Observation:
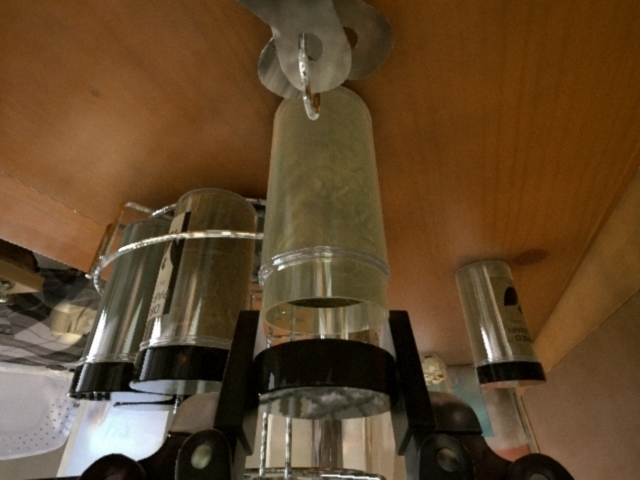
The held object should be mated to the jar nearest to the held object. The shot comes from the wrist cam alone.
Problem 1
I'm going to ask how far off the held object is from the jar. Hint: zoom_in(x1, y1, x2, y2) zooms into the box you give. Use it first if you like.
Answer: zoom_in(200, 200, 430, 430)
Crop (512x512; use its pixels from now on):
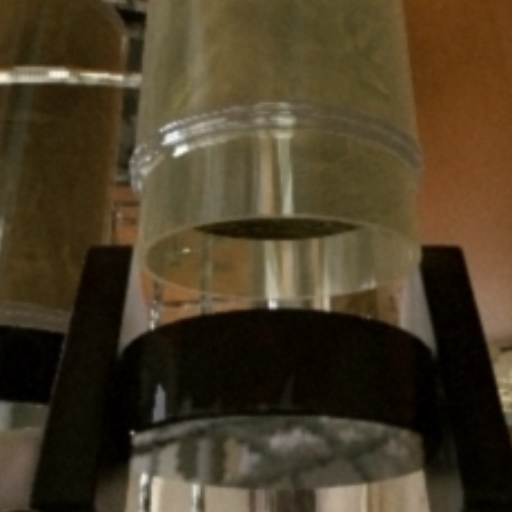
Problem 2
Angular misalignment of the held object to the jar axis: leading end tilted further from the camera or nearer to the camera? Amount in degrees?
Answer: 8° further
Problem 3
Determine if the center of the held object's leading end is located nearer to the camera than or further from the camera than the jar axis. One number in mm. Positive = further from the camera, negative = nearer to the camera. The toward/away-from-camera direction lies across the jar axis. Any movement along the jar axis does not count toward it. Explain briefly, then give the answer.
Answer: Leading end at (276,366), jar at (278,264)
Gap along the axis ≈ 12.2 mm
Pushed straight on, it lands at (275,282)
Its miss has a component of 18.7 px further from the camera
Scale that way ≈ 1.93 px/mm
Offset = 18.7 / 1.93 = 9.7 mm
=> 9.7
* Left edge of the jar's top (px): (136,265)
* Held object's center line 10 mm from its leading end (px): (277,440)
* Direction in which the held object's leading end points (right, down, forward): [0.00, -0.79, 0.62]
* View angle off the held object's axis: 72°
